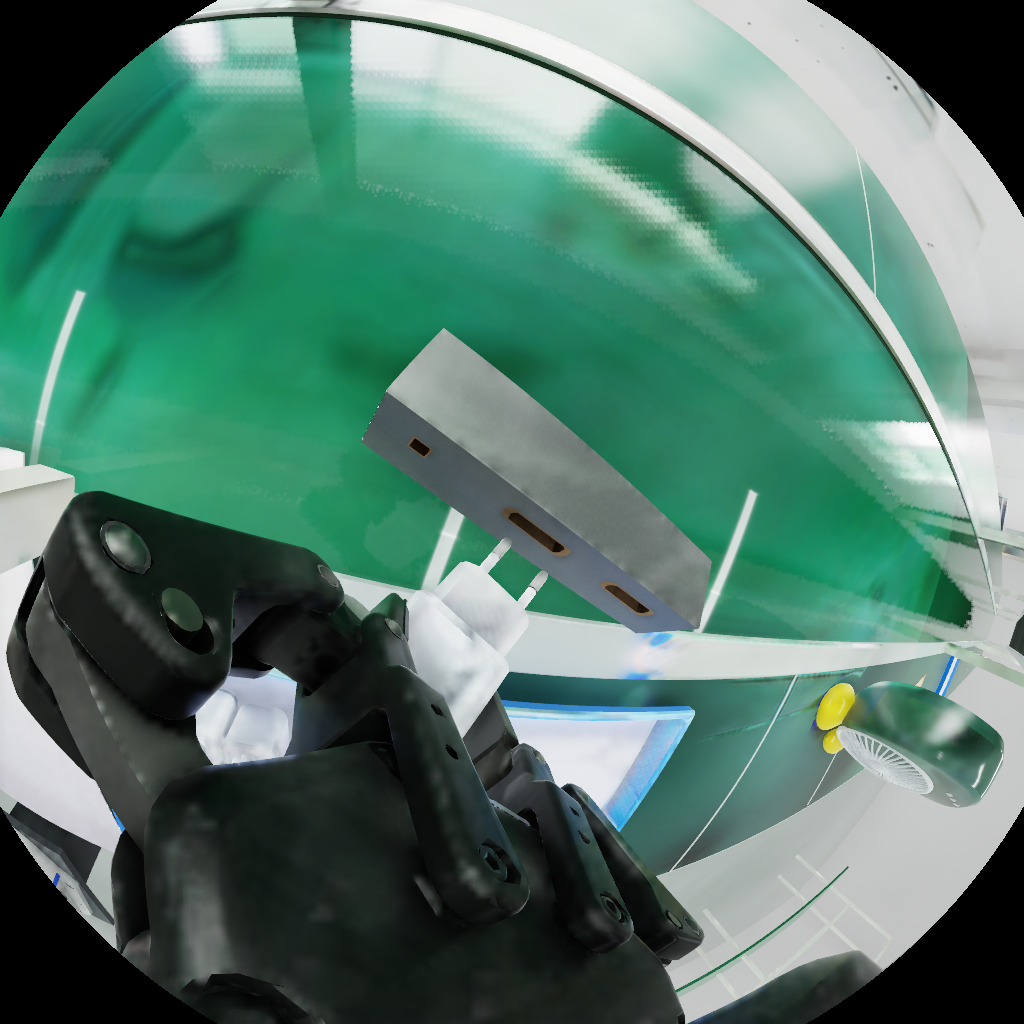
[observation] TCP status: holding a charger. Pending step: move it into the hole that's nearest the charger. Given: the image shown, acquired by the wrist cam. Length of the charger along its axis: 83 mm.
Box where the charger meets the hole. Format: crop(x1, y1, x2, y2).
crop(310, 420, 650, 760)
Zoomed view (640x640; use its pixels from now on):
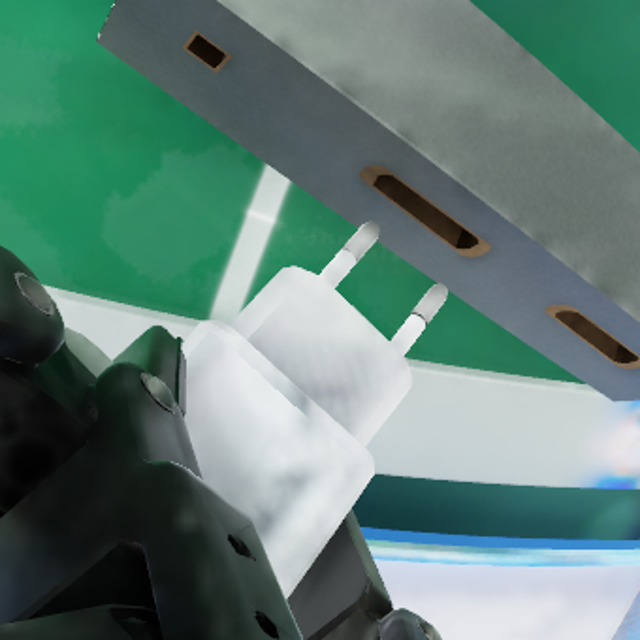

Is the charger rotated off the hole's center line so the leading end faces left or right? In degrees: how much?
right, 14°

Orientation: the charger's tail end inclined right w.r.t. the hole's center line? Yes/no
no

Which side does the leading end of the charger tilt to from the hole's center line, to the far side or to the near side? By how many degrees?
far side, 6°

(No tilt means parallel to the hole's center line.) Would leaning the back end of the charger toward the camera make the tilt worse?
Yes
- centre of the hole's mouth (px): (426, 213)
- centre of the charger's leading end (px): (409, 256)
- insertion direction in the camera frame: [0.38, -0.79, 0.49]
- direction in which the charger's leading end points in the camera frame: [0.57, -0.62, 0.53]
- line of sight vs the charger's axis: 61°
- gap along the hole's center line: 10 mm
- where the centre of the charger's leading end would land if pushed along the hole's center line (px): (428, 214)
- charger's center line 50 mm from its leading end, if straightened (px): (305, 488)
